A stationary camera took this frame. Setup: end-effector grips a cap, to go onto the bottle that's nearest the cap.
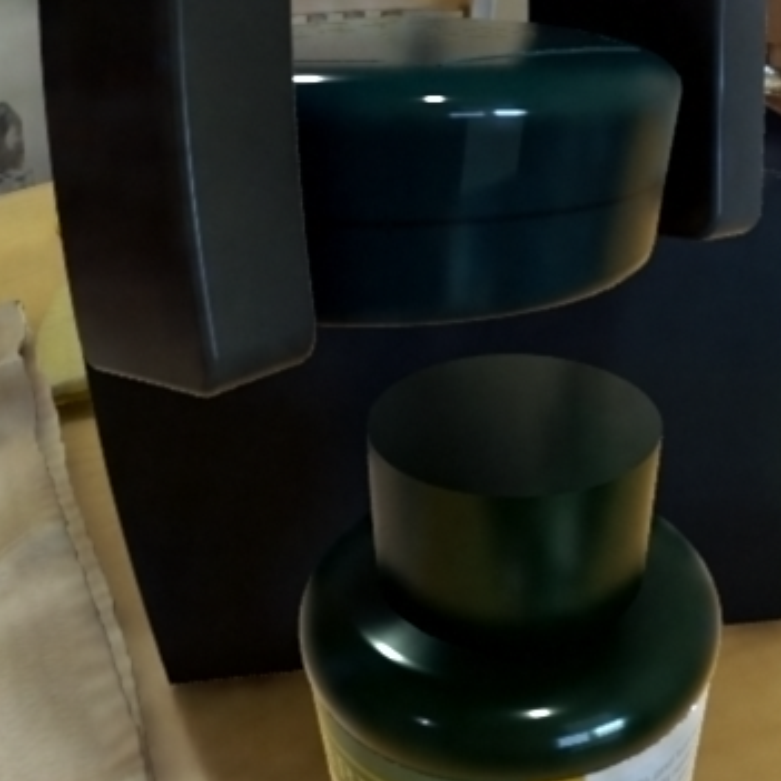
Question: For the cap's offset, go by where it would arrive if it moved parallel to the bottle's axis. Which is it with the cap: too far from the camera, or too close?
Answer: Too close to the camera, 13.2 mm.
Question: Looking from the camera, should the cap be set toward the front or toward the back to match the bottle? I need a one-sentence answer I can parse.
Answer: It should be set toward the back.
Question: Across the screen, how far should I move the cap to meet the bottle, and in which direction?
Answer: 10.3 mm to the right
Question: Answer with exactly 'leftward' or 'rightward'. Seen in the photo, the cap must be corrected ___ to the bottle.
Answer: rightward
